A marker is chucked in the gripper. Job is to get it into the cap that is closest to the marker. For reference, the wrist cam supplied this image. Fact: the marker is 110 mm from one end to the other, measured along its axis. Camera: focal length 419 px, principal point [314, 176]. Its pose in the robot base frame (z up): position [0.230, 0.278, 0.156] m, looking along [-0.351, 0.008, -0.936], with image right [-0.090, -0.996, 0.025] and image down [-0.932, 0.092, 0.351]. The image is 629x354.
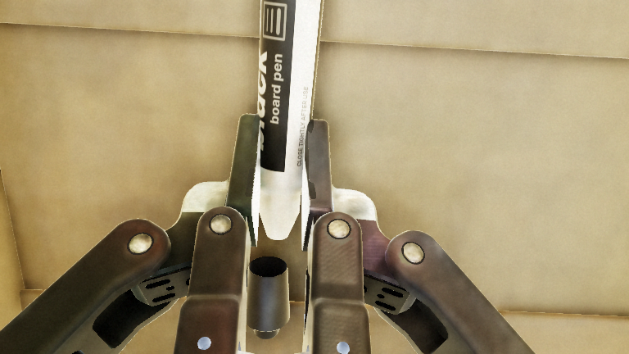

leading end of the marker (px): [277, 233]
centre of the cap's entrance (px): [268, 267]
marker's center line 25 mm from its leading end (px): [281, 171]
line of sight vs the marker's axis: 58 degrees
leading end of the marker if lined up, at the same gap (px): [268, 231]
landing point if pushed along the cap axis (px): [276, 270]

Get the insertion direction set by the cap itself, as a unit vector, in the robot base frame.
[-0.99, 0.15, 0.00]

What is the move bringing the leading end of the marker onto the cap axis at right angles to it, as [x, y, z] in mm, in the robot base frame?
[0.5, 3.2, -1.9]

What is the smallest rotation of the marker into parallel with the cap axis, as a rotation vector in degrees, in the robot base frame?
[1, 4, 2]

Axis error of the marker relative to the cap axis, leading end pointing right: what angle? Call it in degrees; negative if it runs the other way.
-1

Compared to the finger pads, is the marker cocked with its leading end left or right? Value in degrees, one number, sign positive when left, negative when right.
1

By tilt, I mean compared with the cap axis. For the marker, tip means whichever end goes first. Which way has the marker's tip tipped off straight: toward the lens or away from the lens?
Away from the lens, by 4°.

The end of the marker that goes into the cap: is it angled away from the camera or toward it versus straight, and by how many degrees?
Away from the camera, 4°

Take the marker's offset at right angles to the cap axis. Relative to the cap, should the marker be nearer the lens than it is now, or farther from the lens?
Farther

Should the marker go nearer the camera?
No

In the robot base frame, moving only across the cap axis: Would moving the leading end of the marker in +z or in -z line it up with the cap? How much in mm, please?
2 mm -z
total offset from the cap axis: 4 mm
